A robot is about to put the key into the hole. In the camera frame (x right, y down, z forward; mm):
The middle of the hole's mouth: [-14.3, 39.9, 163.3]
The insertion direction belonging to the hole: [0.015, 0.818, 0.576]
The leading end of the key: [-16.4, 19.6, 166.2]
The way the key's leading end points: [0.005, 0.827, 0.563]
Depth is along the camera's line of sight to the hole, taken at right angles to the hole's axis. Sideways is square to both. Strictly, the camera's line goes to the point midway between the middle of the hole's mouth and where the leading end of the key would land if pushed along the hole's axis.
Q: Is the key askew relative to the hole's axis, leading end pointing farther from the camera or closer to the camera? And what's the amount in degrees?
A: 0.8° closer

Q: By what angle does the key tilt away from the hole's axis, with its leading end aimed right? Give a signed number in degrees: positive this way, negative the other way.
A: -0.7

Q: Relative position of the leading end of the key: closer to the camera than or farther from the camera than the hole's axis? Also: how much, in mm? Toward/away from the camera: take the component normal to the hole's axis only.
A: 14.2 mm farther
